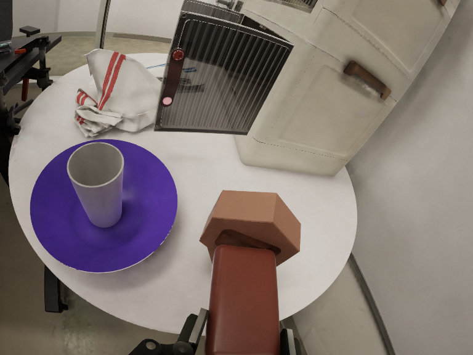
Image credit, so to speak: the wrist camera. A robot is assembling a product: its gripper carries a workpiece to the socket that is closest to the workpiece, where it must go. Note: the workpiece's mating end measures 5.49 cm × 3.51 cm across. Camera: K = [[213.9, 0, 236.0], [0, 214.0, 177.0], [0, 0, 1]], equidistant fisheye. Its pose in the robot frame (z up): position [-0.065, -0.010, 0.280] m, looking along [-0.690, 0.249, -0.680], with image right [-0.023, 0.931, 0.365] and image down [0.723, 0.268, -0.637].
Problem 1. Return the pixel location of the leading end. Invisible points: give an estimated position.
[243, 253]
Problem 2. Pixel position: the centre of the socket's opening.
[247, 247]
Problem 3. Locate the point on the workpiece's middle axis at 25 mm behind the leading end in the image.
[242, 277]
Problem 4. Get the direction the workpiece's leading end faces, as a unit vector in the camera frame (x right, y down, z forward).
[0.04, -0.66, 0.75]
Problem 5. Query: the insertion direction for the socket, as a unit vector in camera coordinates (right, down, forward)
[0.22, -0.65, 0.73]
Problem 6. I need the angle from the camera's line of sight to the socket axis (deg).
61
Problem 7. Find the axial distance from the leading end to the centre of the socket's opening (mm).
7.6
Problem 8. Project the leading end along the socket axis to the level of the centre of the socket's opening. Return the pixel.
[245, 246]
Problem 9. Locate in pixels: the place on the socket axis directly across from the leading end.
[245, 254]
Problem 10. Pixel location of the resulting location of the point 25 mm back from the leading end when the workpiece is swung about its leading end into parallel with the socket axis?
[237, 277]
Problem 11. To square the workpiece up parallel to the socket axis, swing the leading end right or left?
Right
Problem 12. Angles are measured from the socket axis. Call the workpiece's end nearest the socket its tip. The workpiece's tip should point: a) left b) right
b
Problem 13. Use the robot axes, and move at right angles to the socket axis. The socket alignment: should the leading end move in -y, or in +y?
+y
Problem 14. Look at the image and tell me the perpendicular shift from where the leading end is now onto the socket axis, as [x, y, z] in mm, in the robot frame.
[0.5, 2.5, -0.8]
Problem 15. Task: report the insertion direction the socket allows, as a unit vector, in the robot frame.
[-0.98, 0.21, 0.00]
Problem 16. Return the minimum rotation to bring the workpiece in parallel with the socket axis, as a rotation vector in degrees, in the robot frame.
[1, 4, -9]
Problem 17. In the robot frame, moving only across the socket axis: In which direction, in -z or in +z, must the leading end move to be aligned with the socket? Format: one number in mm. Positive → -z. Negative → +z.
0.8
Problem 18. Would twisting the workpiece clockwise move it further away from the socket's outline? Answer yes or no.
No
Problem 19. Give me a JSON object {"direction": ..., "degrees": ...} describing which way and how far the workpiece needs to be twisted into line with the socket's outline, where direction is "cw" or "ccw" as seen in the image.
{"direction": "cw", "degrees": 12}
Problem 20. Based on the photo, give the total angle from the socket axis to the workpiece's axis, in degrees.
10
